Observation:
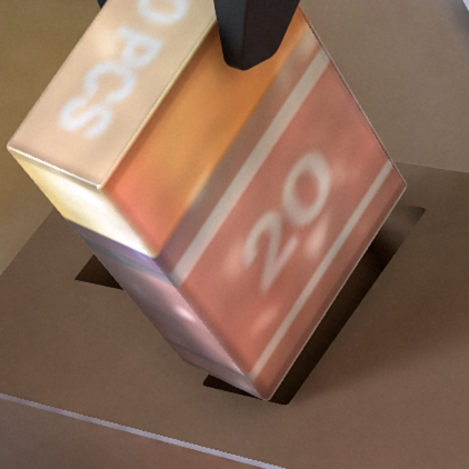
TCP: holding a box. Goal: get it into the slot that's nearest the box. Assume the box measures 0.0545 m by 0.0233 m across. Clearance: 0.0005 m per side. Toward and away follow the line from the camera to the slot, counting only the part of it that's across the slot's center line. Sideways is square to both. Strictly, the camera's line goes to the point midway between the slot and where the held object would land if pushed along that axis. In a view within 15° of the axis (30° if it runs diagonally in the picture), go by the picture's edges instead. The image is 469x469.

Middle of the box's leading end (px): (295, 272)
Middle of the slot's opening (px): (314, 296)
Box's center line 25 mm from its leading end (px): (252, 212)
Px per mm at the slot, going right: 4.8
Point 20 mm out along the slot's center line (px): (274, 230)
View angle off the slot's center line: 51°
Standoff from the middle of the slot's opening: 11.2 mm
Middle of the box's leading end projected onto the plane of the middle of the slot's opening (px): (317, 308)
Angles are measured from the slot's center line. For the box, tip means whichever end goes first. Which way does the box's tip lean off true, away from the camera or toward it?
Away
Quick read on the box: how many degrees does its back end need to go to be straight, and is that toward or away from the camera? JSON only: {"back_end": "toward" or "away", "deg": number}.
{"back_end": "away", "deg": 17}
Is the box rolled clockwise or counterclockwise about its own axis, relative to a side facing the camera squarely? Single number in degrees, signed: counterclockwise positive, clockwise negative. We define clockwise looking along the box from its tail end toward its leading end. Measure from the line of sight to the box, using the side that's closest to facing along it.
26
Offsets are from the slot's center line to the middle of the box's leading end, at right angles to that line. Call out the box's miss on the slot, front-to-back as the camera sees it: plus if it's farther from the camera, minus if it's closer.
-4.1 mm
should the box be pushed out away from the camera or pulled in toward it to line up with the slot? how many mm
pushed out away from the camera, 4.1 mm
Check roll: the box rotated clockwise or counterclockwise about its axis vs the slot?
Clockwise
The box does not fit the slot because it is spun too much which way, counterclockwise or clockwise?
clockwise
